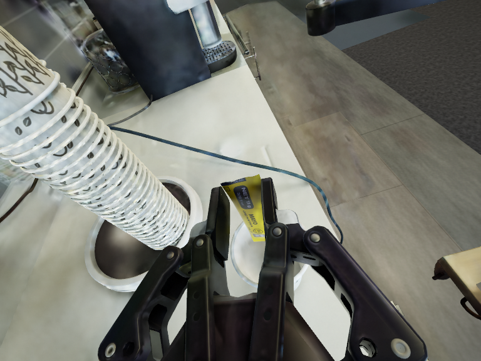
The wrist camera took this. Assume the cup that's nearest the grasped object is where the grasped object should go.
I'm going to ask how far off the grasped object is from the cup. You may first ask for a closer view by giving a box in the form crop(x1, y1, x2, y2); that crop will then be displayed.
crop(170, 170, 340, 340)
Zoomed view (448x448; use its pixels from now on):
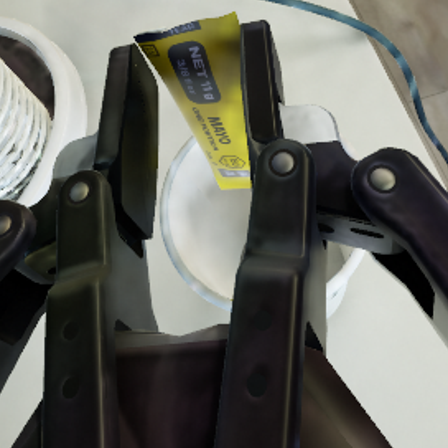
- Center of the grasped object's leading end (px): [258, 187]
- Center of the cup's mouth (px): [261, 198]
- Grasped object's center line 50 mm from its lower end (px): [227, 120]
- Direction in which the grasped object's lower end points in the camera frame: [0.29, 0.63, 0.72]
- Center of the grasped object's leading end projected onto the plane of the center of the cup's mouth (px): [266, 206]

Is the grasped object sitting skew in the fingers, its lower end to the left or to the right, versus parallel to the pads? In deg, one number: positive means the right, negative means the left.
0

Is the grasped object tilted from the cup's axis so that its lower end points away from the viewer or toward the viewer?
Toward

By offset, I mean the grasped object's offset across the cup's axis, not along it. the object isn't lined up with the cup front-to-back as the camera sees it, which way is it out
forward, toward the camera

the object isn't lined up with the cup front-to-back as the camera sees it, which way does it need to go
back, away from the camera
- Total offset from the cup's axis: 0.42 cm
